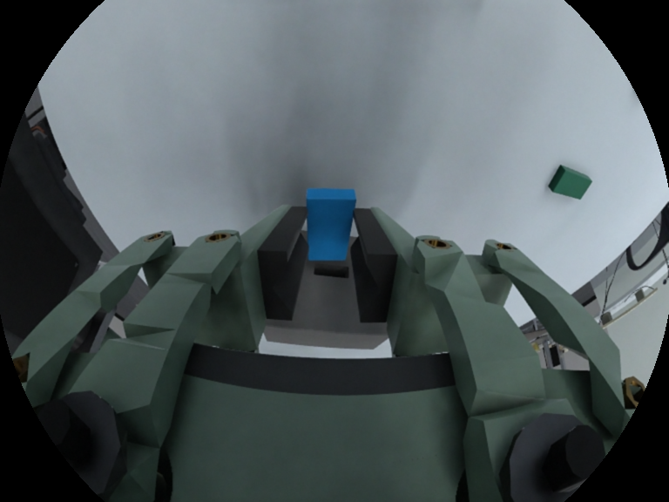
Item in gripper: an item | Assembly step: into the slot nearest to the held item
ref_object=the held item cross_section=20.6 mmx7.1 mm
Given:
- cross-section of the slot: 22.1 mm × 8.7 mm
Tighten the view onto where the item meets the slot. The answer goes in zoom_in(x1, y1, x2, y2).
zoom_in(250, 160, 380, 290)
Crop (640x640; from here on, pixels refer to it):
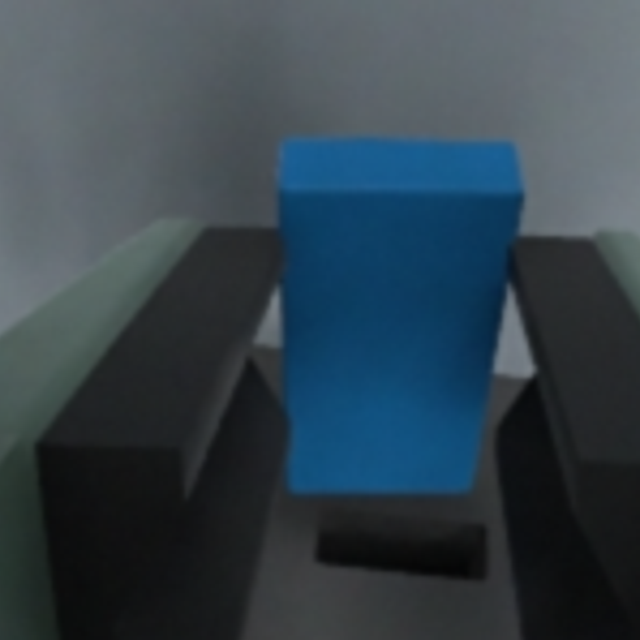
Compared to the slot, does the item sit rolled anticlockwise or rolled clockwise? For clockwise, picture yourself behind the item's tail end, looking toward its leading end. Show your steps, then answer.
Across its leading end, its midline runs from (287, 468) to (469, 468)
Matched to the slot, that would run from (287, 463) to (469, 474)
So it's rolled about 4° anticlockwise
So: Anticlockwise
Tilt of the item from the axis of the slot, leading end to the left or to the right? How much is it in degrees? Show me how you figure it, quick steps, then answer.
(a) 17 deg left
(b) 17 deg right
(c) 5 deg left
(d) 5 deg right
Leading end at (378, 468)
30 mm back along its center line: (392, 279)
If it were straight, that would be at (421, 282)
The difference has a component of 28.9 px to the left
At about 10.79 px/mm, that's 28.9 / 10.79 = 2.7 mm
Its tail end leans asin(2.7 / 30) = 5° that way, so its leading end points to the right
So: d
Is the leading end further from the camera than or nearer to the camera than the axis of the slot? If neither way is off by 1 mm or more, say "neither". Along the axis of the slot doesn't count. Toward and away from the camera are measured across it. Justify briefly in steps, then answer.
Leading end at (378, 468), slot at (402, 543)
Gap along the axis ≈ 19.1 mm
Pushed straight in, it lands at (359, 555)
Its miss has a component of 22.3 px nearer to the camera
Scale that way ≈ 6.66 px/mm
Offset = 22.3 / 6.66 = 3.3 mm
So: Nearer
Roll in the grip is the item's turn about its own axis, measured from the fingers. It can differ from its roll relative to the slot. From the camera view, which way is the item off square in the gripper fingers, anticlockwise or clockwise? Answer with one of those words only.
anticlockwise
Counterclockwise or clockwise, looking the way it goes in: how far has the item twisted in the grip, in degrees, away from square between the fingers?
counterclockwise, 4 degrees
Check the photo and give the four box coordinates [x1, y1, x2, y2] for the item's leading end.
[287, 443, 471, 495]
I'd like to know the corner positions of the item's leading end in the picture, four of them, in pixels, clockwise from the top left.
(288, 443), (467, 443), (471, 494), (287, 495)
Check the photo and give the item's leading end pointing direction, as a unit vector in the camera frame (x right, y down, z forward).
[-0.07, 0.60, 0.80]
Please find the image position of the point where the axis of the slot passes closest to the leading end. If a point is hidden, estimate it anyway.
(427, 456)
